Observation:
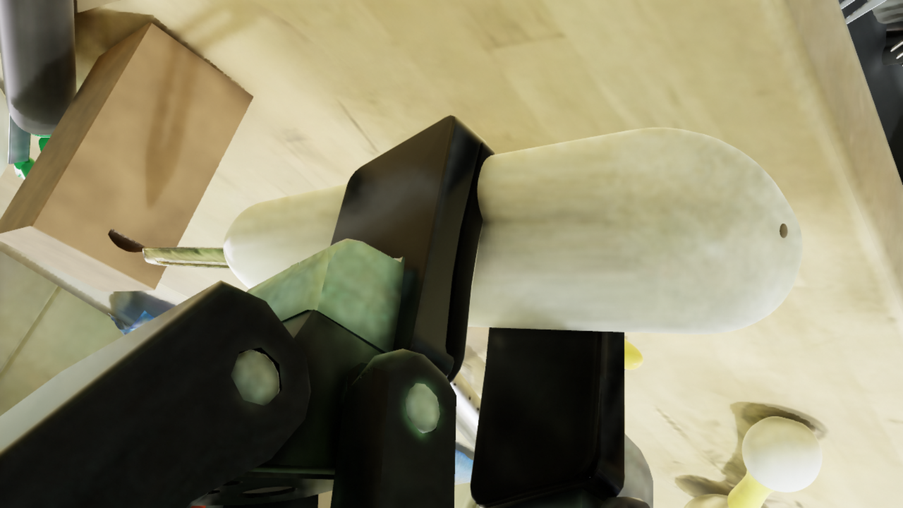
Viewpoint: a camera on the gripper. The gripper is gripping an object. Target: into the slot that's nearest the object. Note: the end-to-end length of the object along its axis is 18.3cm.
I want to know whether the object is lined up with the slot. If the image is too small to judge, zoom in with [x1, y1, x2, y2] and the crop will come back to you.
[90, 200, 200, 310]
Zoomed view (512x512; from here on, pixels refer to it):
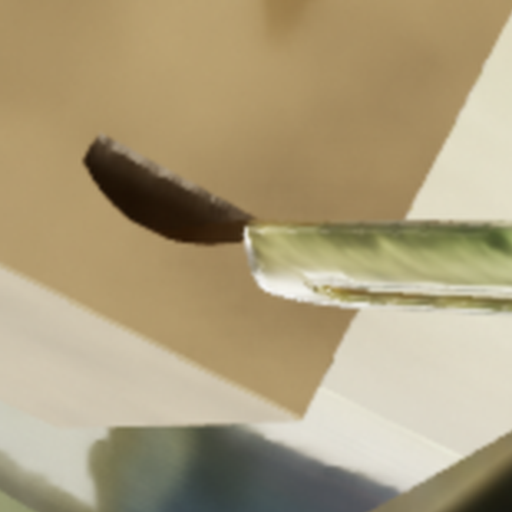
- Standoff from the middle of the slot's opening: 8.4 mm
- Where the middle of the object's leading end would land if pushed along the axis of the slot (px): (216, 290)
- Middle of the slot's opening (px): (163, 202)
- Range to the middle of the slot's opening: 24.8 cm
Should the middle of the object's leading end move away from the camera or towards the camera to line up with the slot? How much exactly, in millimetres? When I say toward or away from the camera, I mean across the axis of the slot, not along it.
2.4 mm towards
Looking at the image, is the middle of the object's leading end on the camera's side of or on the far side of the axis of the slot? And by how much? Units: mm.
2.4 mm to the far side
